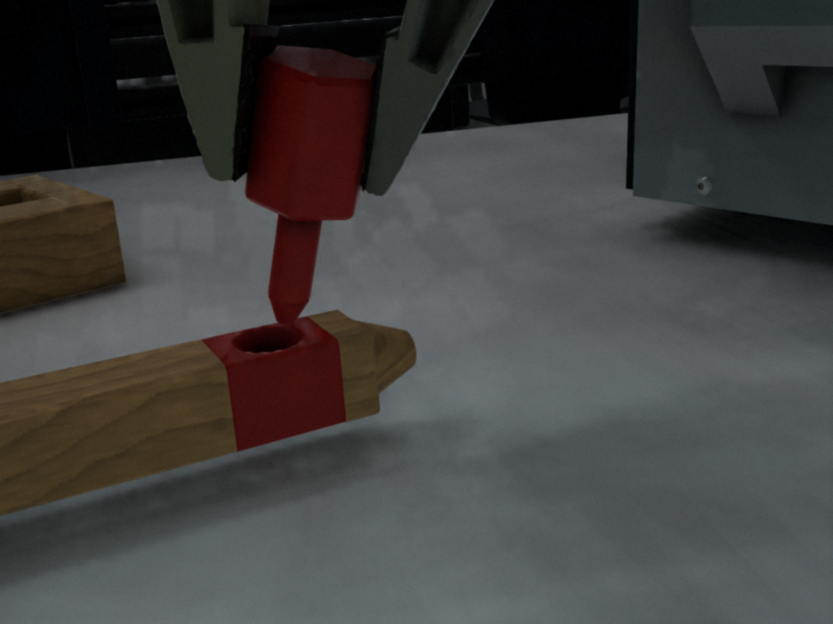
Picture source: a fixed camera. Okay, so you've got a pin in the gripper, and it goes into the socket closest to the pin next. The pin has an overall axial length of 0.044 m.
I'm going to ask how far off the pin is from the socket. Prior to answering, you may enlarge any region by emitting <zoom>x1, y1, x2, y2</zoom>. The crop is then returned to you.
<zoom>160, 130, 500, 470</zoom>
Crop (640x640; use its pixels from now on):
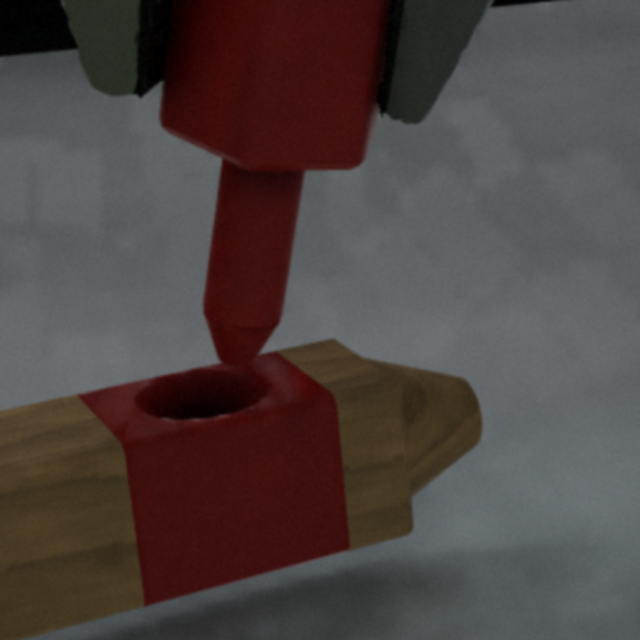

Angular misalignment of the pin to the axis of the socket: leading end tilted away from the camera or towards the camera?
away

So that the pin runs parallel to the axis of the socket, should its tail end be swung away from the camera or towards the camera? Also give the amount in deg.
away, 11°

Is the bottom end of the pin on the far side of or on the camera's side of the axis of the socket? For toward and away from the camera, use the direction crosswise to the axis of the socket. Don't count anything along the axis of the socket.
camera's side

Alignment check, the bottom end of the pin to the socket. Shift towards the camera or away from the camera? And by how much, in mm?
away, 6.2 mm

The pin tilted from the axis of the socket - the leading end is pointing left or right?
left

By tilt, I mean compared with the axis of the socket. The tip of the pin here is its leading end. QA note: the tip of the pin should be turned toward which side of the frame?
Right

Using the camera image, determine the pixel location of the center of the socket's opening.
[202, 394]

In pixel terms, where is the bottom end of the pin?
[235, 360]

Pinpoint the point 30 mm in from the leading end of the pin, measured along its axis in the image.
[281, 41]

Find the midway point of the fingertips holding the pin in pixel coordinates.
[275, 90]

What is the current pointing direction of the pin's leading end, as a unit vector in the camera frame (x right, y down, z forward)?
[-0.19, 0.87, 0.46]

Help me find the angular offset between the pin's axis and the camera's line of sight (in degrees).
61°

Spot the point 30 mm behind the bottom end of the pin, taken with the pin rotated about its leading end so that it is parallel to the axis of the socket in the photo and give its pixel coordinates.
[197, 22]

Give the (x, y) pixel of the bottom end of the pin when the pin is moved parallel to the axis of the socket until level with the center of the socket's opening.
[241, 413]
